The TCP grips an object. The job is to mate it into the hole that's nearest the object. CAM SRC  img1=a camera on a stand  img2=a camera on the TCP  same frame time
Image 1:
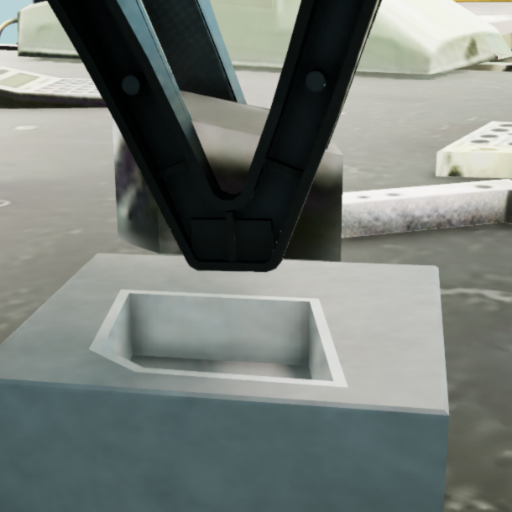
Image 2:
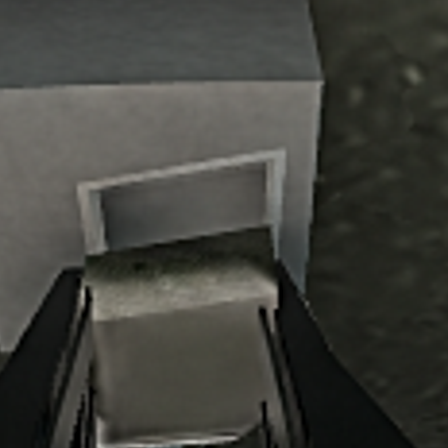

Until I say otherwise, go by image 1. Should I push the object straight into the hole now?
Not yet. Move the object 2 mm left. Then push it straight in.
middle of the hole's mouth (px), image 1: (218, 331)
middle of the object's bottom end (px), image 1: (229, 228)
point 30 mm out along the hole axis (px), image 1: (215, 163)
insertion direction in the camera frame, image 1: [0.03, 0.95, 0.31]
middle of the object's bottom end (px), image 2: (180, 302)
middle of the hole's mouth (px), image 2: (182, 240)
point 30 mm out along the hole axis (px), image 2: (180, 356)
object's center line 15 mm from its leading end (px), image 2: (179, 366)
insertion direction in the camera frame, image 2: [-0.01, -0.76, 0.65]
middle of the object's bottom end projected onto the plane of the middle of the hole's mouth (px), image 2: (181, 232)
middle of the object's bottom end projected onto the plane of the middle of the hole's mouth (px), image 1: (230, 331)
